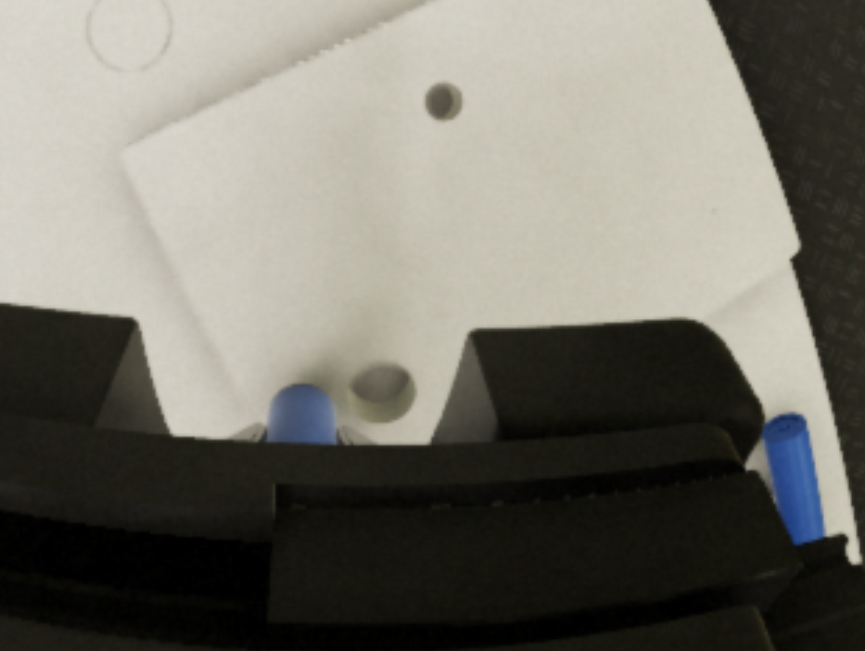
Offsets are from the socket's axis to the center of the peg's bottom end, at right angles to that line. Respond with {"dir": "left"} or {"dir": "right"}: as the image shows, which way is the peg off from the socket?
{"dir": "left"}

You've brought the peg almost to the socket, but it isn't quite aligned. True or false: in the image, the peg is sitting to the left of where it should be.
True

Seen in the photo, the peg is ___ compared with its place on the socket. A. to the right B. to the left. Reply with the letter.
B
